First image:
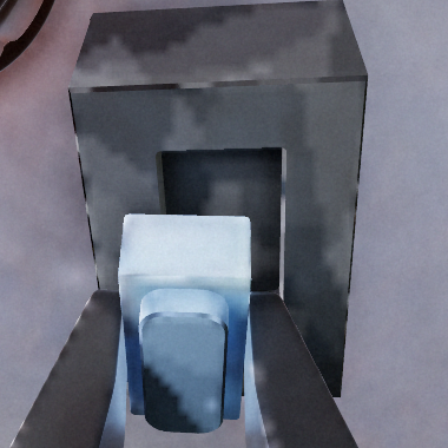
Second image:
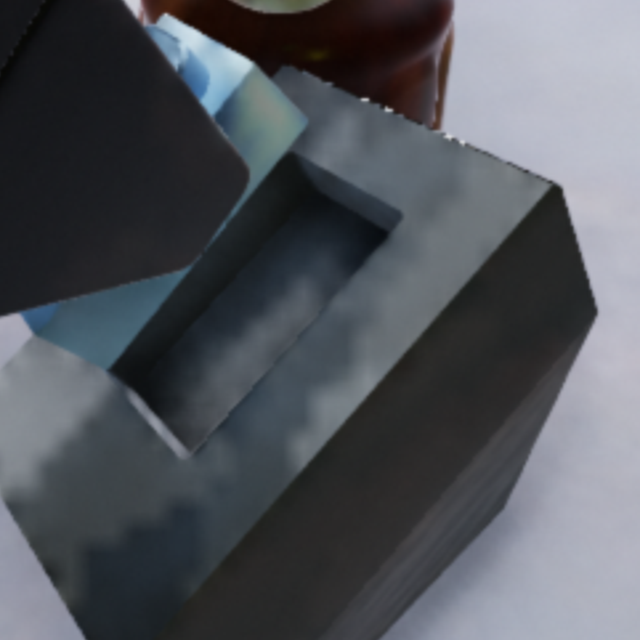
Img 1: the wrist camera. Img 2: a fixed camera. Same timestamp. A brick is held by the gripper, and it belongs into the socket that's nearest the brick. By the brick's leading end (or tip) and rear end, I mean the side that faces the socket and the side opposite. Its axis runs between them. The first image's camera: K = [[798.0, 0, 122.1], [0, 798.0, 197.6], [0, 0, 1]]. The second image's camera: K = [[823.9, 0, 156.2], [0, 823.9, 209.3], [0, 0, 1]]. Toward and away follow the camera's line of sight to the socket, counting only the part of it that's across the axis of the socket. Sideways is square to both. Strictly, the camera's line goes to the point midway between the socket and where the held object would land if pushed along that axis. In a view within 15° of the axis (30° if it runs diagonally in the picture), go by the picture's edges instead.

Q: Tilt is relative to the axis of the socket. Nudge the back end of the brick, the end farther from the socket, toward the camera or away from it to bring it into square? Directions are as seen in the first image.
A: Toward the camera
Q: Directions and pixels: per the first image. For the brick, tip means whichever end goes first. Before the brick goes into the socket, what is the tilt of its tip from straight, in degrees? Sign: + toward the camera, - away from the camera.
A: +9°
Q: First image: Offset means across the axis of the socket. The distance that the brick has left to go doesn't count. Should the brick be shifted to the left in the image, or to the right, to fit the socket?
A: It should be shifted to the right.
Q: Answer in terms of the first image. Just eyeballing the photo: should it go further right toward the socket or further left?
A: It should go further right.
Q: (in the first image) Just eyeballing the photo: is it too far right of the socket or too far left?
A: It's too far left.
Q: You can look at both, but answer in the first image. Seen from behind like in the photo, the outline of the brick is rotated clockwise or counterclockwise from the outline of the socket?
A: clockwise
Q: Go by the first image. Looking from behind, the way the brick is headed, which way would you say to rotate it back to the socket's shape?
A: Counterclockwise.
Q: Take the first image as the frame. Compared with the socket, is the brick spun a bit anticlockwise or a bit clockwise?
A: clockwise
